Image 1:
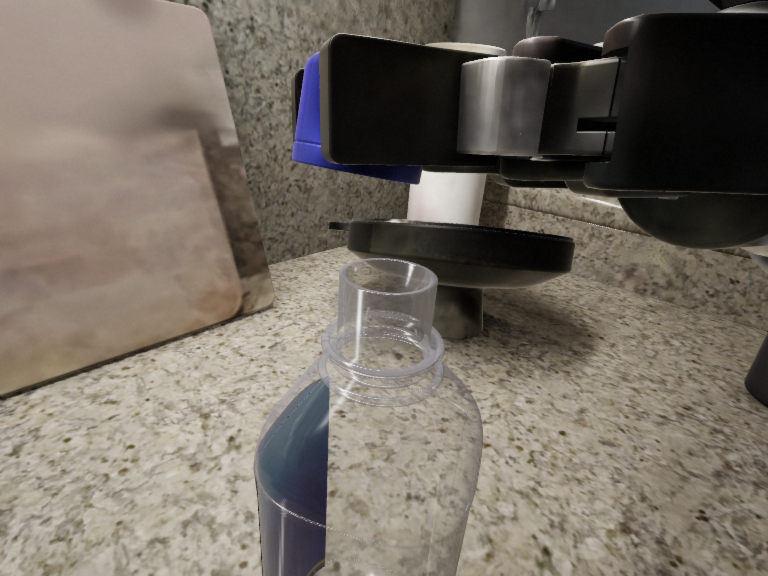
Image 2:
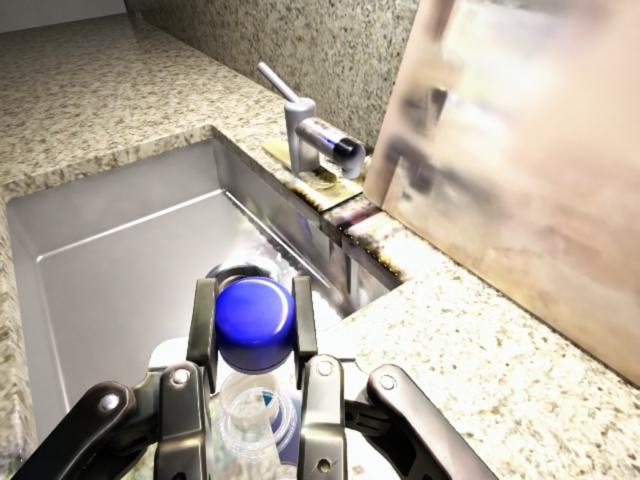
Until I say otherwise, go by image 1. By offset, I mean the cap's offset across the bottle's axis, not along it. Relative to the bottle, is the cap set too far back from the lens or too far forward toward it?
Too far back from the lens, 4 mm.
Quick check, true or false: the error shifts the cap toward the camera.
False
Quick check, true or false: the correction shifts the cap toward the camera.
True
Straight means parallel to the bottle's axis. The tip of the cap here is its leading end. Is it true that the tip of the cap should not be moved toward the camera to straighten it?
Yes
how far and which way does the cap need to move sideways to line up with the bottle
10 mm right
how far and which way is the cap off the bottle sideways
10 mm left
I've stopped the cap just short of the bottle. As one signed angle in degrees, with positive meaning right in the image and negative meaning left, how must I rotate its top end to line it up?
-7°
